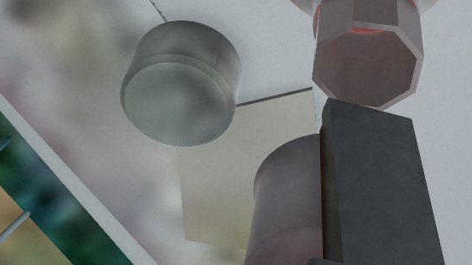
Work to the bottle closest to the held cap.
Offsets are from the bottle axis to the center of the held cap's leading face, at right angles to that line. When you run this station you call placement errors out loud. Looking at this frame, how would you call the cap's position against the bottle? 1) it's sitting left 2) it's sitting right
1

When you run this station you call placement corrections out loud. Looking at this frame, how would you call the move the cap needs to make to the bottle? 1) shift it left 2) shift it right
2

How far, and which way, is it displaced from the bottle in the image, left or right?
5.5 mm left

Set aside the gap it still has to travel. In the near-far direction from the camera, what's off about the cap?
It's too far from the camera.

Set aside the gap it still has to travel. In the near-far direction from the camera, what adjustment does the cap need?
Move it nearer the camera.
